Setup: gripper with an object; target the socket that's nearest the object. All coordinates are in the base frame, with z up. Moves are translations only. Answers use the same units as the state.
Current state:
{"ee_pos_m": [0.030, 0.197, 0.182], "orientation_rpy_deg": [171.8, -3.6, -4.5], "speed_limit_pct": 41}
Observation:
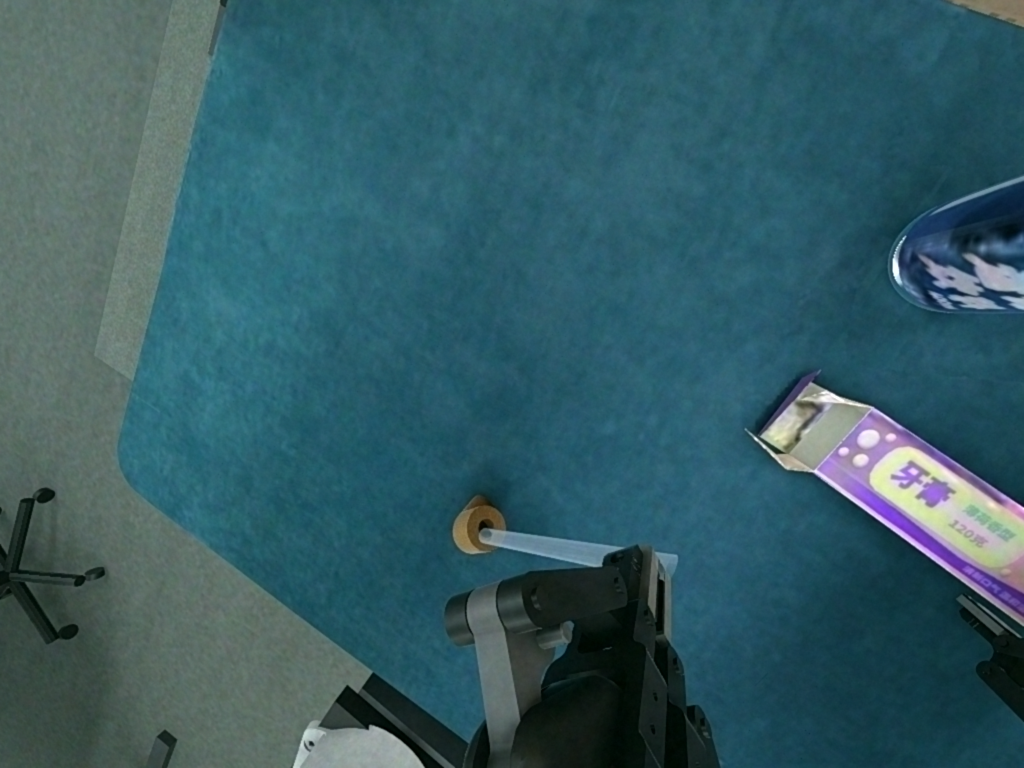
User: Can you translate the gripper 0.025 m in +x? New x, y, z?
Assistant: [0.055, 0.197, 0.182]
